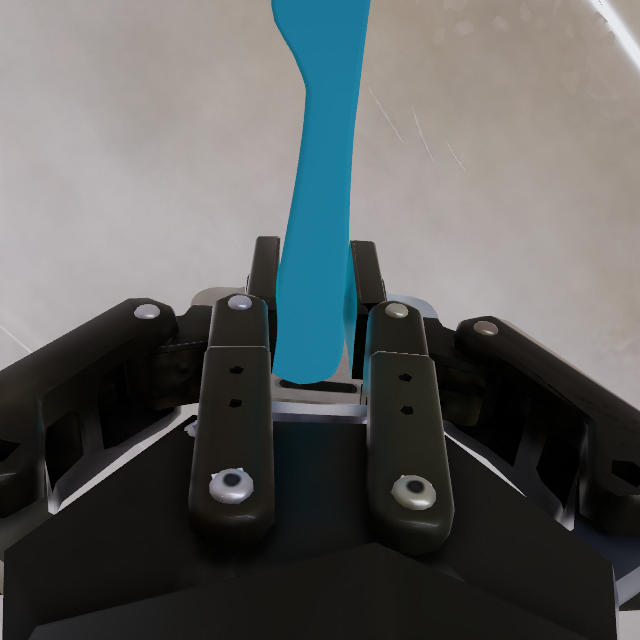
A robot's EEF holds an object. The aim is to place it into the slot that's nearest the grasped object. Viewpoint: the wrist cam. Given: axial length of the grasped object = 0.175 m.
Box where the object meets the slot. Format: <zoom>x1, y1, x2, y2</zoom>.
<zoom>40, 160, 430, 550</zoom>
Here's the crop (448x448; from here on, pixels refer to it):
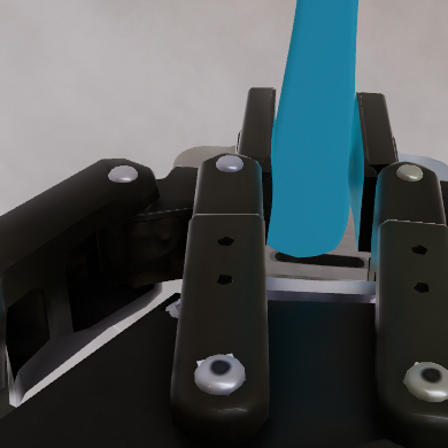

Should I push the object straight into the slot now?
No. Tilt the object's tail end 14 degrees further from the camera, pivoting on its leading end. Move the object 6 mm to the right and 12 mm further from the camera. Then push it straight in.
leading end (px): (299, 252)
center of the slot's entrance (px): (319, 259)
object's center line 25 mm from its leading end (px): (307, 177)
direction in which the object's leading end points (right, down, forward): [-0.10, 0.83, 0.55]
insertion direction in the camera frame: [-0.10, 0.94, 0.32]
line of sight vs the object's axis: 51 degrees
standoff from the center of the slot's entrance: 7 mm
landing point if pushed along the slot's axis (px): (297, 274)
